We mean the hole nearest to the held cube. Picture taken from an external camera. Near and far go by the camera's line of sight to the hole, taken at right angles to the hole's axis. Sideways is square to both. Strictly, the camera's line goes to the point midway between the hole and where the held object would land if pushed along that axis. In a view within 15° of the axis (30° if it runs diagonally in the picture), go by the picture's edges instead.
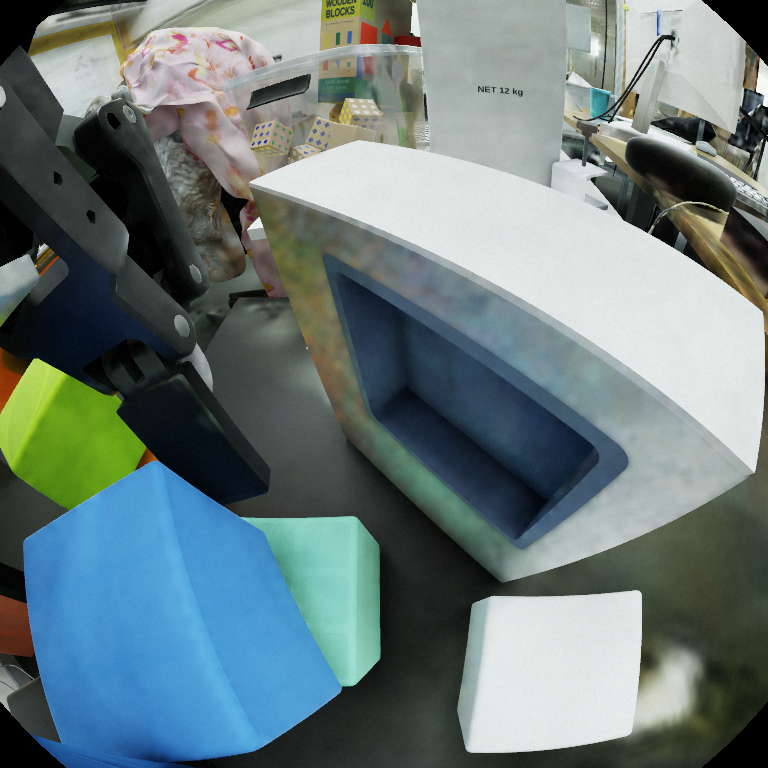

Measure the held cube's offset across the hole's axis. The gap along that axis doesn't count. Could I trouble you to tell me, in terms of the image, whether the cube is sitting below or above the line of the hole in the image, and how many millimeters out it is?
Below, 3.5 mm
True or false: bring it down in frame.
False
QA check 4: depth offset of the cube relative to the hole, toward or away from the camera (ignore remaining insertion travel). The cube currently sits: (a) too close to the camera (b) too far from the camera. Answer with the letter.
b
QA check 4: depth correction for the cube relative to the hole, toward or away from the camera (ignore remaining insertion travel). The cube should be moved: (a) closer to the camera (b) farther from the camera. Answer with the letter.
a
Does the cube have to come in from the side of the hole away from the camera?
Yes
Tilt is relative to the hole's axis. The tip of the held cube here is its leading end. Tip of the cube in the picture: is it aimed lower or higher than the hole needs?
lower
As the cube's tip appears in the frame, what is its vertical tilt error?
Tip tilted down
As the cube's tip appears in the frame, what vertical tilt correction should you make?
Tip tilted up
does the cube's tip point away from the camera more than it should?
no
